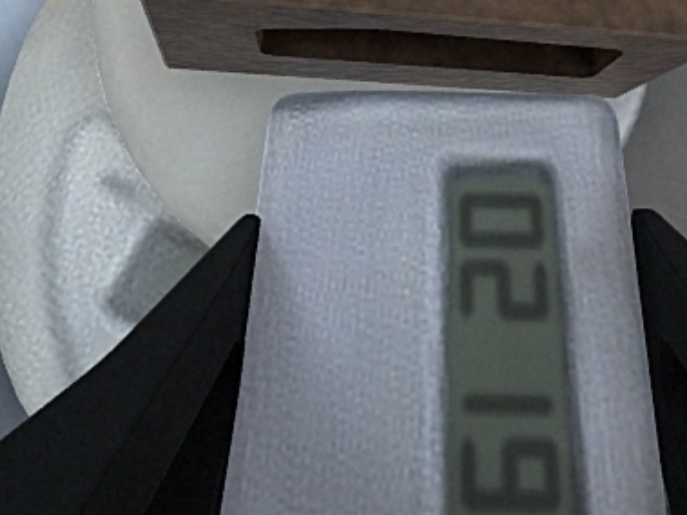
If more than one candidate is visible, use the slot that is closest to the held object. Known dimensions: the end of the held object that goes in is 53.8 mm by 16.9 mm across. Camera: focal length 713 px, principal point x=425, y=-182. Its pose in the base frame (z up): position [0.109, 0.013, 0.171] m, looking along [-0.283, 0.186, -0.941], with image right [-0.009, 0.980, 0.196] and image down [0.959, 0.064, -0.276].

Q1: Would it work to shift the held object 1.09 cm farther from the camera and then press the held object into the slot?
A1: Not yet. That move goes the wrong way. Roll the held object 12.2° clockwise, as seen from its tail end. Shift the held object 1.09 cm closer to the camera. Then push it straight in.

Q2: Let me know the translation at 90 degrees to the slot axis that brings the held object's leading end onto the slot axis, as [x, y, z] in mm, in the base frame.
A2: [-3.2, -2.7, 10.1]

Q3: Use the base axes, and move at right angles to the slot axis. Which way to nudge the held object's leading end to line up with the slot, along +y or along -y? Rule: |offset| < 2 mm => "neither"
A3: -y

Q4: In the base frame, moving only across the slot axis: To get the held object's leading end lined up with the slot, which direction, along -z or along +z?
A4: +z

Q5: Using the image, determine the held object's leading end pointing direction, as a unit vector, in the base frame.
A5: [-0.96, 0.07, -0.29]

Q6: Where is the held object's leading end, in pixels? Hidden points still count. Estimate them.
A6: x=443, y=99

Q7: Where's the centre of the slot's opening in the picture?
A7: x=441, y=52

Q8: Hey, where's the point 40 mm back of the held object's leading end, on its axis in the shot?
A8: x=443, y=430

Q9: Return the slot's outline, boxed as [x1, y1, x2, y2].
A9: [256, 28, 618, 76]

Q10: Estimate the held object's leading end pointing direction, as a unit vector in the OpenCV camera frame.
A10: [0.02, -0.83, 0.55]

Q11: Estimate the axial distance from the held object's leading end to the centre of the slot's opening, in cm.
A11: 0.45 cm

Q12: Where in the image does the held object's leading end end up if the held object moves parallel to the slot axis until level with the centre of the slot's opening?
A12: x=444, y=70

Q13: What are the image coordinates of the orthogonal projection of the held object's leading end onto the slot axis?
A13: x=441, y=83

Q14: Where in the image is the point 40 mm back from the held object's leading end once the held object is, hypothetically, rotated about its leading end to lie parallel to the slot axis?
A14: x=442, y=430
